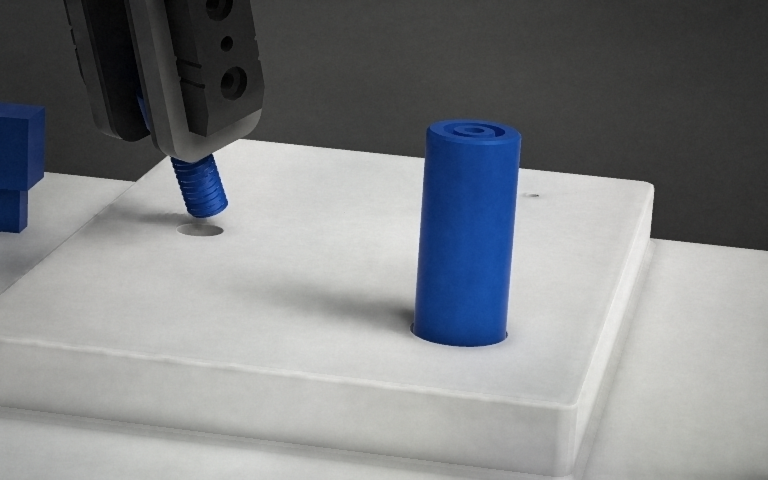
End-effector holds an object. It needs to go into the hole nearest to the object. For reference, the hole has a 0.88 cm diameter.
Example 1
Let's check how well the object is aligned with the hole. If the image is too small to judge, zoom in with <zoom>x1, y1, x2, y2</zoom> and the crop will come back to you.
<zoom>150, 150, 250, 250</zoom>
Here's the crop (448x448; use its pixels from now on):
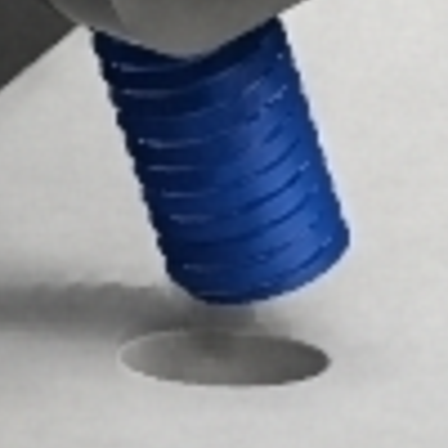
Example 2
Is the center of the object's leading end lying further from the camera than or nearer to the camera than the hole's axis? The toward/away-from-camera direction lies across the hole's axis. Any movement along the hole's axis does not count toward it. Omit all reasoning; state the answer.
further
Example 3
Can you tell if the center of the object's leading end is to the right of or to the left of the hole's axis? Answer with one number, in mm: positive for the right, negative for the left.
1.4
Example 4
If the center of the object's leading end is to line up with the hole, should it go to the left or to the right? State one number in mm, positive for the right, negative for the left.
-1.4
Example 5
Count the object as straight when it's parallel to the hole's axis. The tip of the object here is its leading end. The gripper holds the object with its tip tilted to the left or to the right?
The tip is tilted to the right.
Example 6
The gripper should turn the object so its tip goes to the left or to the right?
So the tip goes to the left.
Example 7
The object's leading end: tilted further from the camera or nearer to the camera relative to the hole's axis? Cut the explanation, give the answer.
further
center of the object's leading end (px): (259, 256)
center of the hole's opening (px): (224, 355)
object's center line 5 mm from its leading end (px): (228, 161)
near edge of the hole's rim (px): (222, 384)
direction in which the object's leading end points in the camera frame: [0.23, 0.82, 0.52]
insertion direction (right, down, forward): [-0.06, 0.96, 0.28]
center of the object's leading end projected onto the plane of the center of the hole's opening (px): (256, 334)
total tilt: 23 degrees
